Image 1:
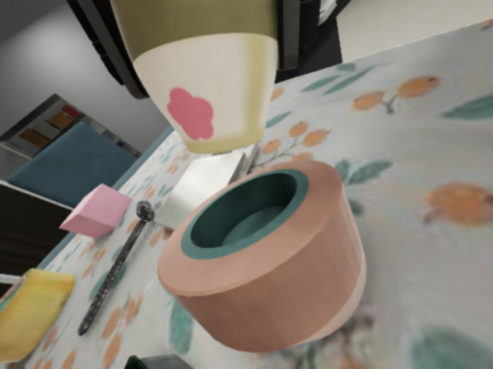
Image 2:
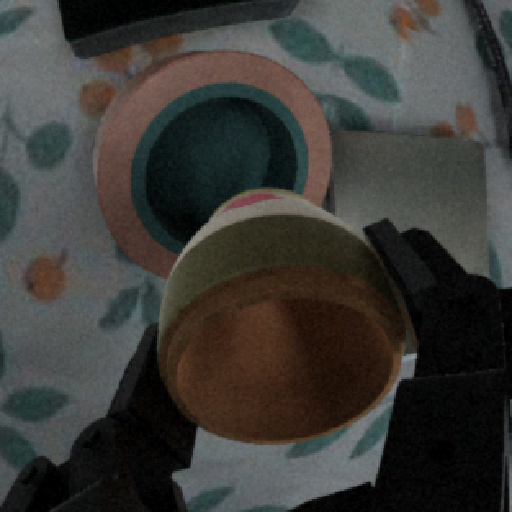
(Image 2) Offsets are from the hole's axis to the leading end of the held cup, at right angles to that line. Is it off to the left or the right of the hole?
right
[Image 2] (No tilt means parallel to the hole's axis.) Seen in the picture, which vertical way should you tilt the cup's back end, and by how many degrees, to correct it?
Up, 4°
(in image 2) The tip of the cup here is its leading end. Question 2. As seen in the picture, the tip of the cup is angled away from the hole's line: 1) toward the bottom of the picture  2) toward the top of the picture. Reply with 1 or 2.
2
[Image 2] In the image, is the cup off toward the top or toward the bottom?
Bottom
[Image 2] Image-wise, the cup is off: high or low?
Low
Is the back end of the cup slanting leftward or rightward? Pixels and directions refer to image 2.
It slants leftward.
